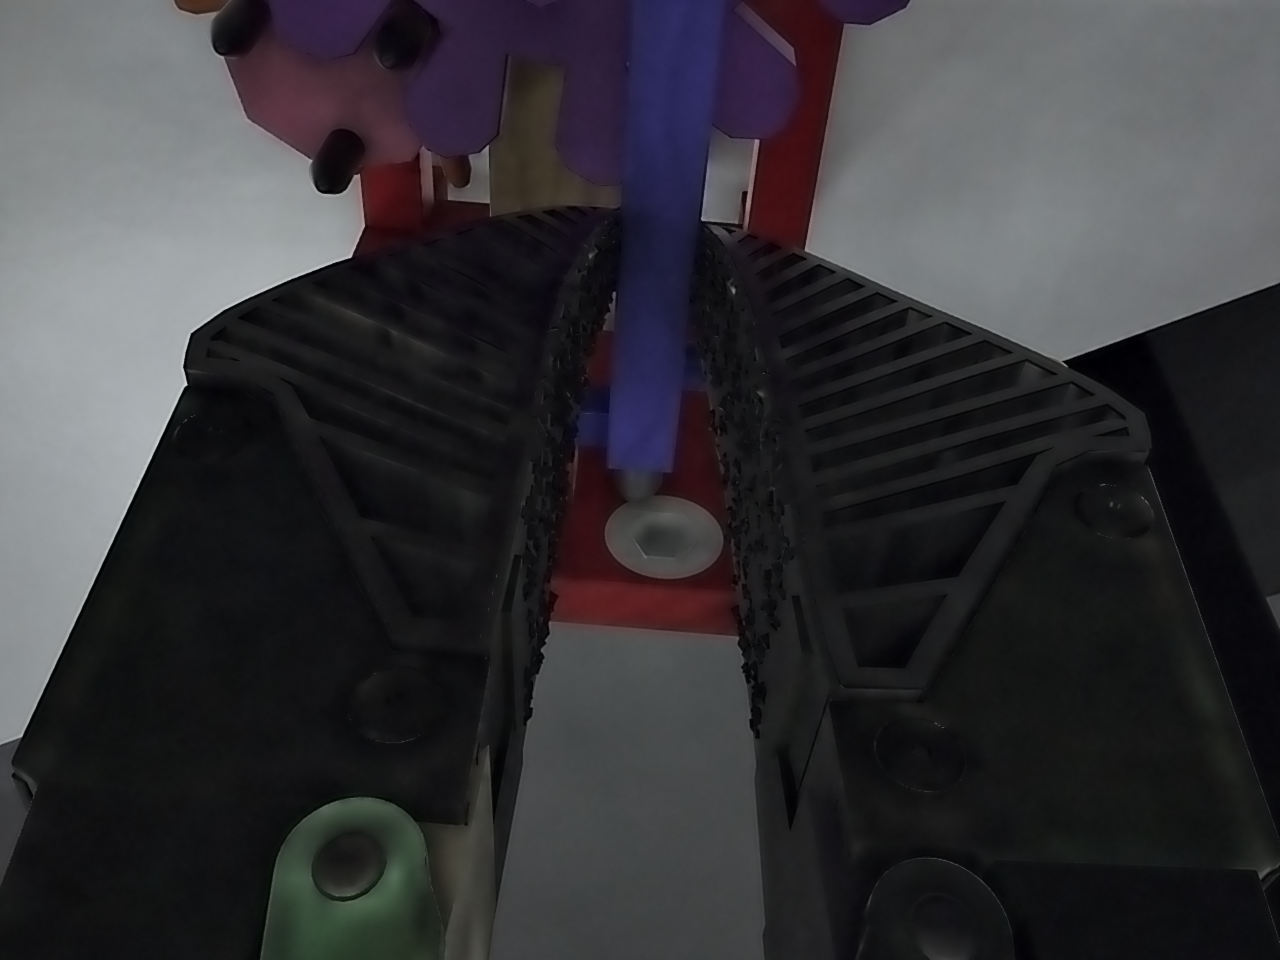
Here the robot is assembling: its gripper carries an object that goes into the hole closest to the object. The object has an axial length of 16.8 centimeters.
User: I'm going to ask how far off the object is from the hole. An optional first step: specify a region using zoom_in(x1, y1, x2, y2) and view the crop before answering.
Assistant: zoom_in(490, 320, 770, 600)
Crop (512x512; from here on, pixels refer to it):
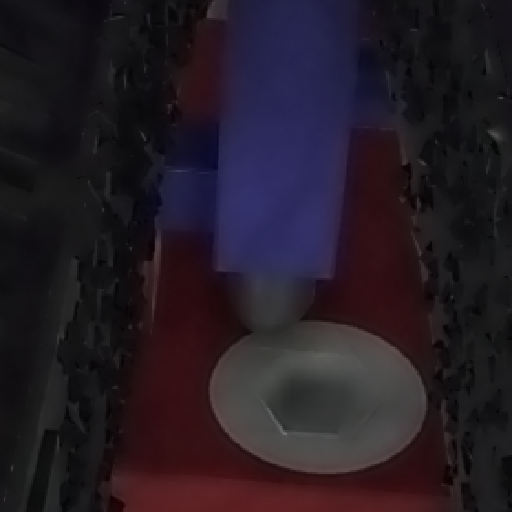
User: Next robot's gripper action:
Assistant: Swing the object's rear end 5° further from the camera, pivoting on its leading end. Shift the object 4.0 mm to the right and 4.3 mm nearer to the camera. Then guide it straight in.
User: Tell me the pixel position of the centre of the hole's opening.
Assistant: [317, 397]
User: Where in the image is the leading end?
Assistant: [268, 315]
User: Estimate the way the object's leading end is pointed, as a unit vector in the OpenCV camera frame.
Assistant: [-0.06, 0.68, 0.73]
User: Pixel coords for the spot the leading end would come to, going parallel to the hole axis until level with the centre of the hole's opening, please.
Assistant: [265, 349]
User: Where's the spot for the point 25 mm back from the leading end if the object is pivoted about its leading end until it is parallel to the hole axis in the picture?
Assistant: [293, 18]
